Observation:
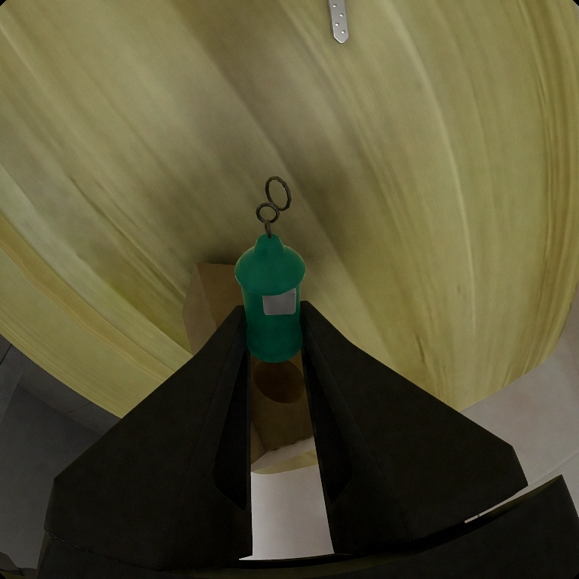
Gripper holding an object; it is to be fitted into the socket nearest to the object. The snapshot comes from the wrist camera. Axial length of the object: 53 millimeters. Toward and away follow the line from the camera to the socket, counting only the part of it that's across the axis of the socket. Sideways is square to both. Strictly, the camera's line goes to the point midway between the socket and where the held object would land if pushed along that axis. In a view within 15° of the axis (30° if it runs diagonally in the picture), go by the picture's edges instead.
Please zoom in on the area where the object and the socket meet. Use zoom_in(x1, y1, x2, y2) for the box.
zoom_in(70, 120, 430, 480)
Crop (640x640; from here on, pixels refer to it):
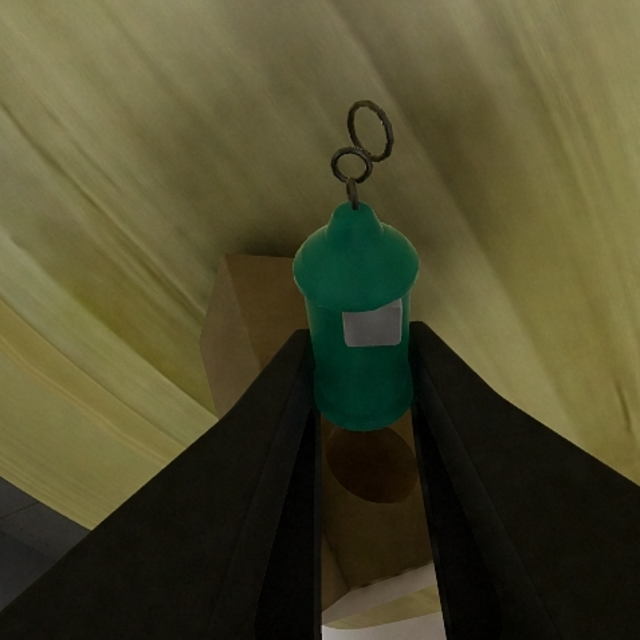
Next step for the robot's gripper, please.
Swing the object's back end 19 degrees to the right and 18 degrees further from the camera, pivoting on its leading end. Shift the object 10 mm to the right and 6 mm further from the camera. Then guide it straight in.
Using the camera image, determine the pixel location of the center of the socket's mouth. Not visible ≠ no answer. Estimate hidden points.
(374, 460)
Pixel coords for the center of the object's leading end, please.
(363, 389)
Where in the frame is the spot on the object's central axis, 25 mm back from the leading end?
(357, 291)
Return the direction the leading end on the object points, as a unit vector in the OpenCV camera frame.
[0.00, 0.72, 0.70]
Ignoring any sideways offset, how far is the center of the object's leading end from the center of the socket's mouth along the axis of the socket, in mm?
22 mm
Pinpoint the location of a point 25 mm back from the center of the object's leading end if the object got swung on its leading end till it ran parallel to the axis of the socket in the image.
(425, 290)
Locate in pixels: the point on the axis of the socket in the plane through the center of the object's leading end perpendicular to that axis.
(419, 402)
